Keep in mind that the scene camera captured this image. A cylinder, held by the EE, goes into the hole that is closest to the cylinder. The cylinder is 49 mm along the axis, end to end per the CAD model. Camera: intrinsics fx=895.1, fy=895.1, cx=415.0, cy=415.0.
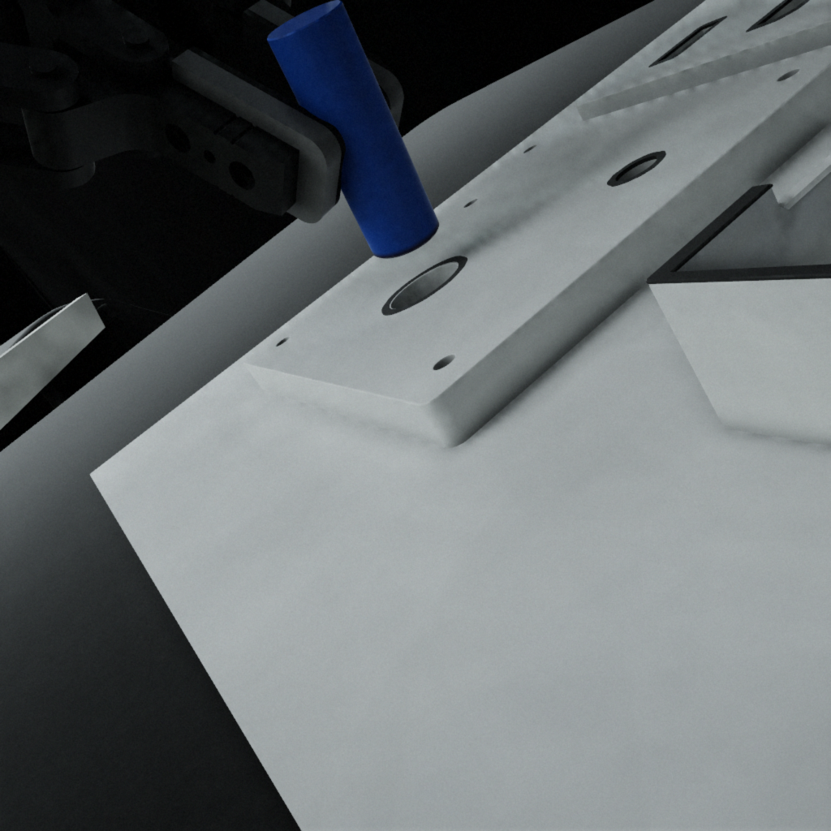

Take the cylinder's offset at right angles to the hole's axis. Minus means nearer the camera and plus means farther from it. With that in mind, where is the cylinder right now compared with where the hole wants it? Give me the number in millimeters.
+7.2 mm
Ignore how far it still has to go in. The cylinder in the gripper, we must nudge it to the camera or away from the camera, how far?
To the camera, 7.2 mm.
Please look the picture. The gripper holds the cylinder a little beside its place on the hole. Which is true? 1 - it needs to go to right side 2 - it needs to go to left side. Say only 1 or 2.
2
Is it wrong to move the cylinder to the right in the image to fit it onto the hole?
Yes
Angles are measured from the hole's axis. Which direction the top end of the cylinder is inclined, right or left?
It is inclined to the right.
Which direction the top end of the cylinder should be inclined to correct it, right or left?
It should be inclined to the left.
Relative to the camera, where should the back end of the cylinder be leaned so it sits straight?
Away from the camera
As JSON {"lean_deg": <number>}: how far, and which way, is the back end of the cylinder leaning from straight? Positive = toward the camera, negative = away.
{"lean_deg": 12}
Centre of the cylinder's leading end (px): (406,239)
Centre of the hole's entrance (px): (423,285)
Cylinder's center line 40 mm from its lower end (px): (324,64)
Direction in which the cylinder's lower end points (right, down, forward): [0.39, 0.75, 0.54]
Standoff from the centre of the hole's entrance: 9.0 mm
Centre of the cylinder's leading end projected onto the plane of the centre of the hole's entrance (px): (427,273)
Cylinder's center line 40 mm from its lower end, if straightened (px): (302,73)
